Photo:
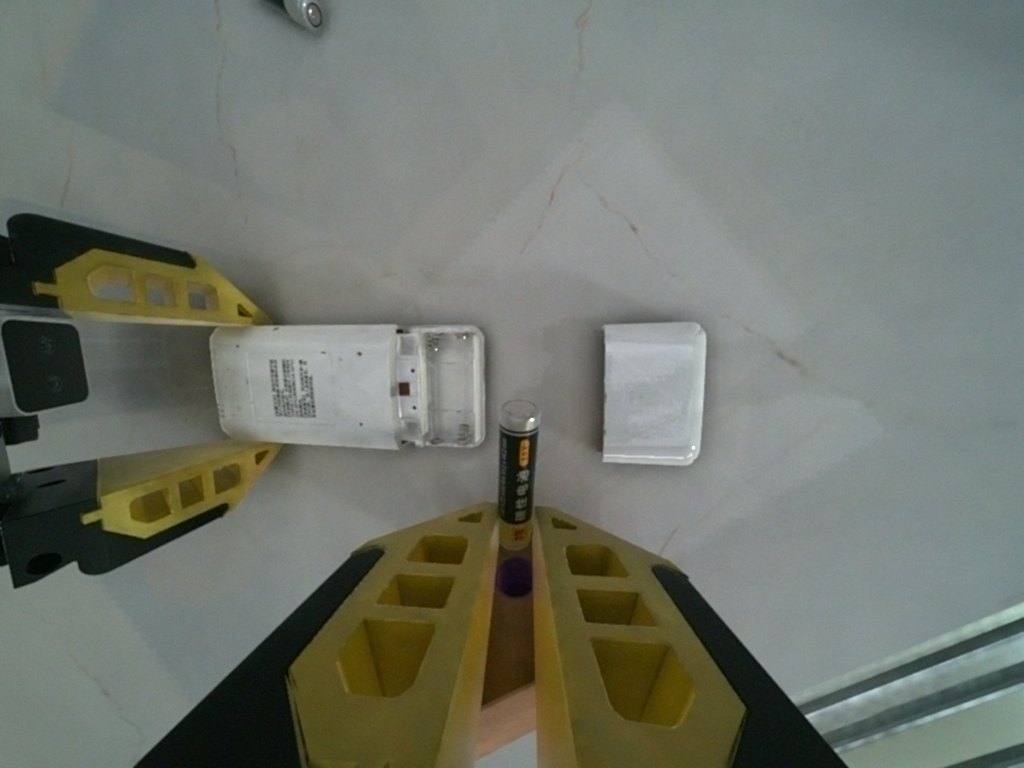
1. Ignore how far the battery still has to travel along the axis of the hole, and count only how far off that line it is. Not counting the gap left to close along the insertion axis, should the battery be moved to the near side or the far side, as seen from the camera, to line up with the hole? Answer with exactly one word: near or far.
near

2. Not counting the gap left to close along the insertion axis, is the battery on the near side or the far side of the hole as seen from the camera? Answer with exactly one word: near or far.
far

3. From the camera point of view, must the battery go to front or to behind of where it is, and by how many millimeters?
To front, 2 mm

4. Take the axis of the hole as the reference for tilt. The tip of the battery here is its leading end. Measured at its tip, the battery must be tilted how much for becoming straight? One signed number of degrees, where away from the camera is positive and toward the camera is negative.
+4°

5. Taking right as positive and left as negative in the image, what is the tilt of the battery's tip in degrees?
-7°

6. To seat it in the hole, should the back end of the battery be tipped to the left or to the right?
left

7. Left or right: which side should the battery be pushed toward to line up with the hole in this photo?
left
